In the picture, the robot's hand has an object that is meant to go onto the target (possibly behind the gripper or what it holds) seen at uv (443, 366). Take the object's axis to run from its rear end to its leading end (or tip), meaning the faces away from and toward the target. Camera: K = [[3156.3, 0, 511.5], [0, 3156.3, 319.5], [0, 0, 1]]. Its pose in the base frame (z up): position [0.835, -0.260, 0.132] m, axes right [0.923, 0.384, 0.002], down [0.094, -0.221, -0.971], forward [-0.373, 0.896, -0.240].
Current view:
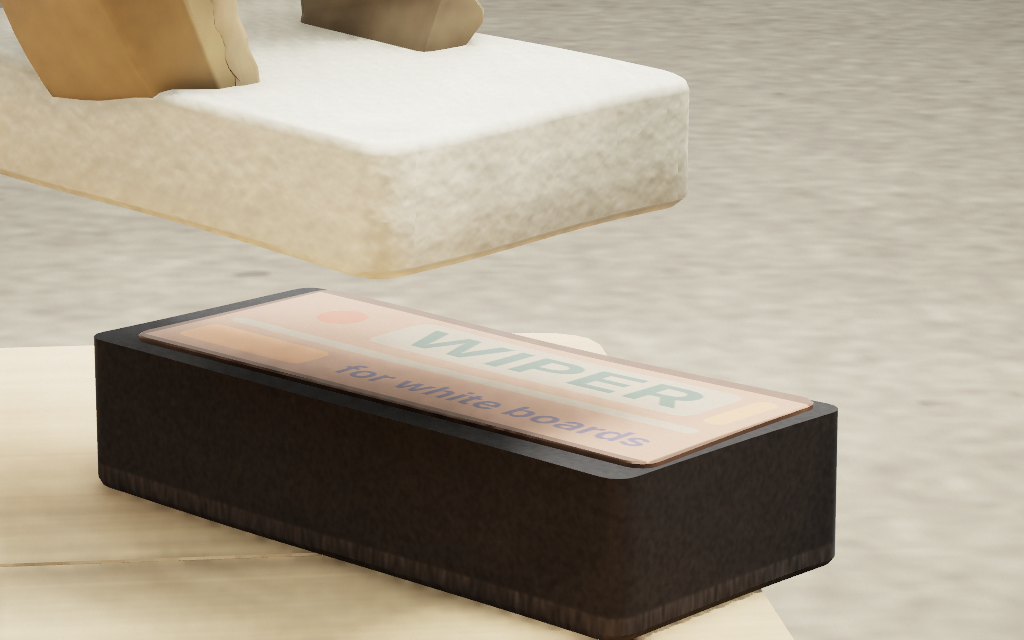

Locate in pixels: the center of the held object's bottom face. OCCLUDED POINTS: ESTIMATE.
(283, 172)
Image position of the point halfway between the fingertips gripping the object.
(291, 142)
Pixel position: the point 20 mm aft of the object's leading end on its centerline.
(284, 53)
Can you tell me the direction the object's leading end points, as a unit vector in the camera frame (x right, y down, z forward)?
[-0.03, 0.96, 0.29]
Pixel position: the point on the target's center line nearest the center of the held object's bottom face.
(442, 149)
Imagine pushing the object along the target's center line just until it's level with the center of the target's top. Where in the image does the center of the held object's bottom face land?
(287, 397)
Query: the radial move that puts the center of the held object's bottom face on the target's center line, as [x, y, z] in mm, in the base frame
[15.9, 28.8, 0.0]
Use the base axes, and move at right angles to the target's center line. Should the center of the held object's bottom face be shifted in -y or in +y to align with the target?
+y
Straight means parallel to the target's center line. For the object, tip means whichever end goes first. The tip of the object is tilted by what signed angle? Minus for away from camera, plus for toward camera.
-3°
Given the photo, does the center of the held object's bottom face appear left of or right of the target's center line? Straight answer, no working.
left
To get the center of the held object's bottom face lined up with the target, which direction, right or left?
right
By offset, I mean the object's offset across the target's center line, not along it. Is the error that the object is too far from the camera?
No
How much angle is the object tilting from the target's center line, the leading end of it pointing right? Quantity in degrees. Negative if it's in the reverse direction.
-1
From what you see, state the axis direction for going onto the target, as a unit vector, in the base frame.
[0.00, 0.00, -1.00]
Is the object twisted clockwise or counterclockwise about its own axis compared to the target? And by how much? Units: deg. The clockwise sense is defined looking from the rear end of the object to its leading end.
counterclockwise, 2 degrees
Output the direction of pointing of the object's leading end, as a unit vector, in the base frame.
[-0.04, 0.04, -1.00]
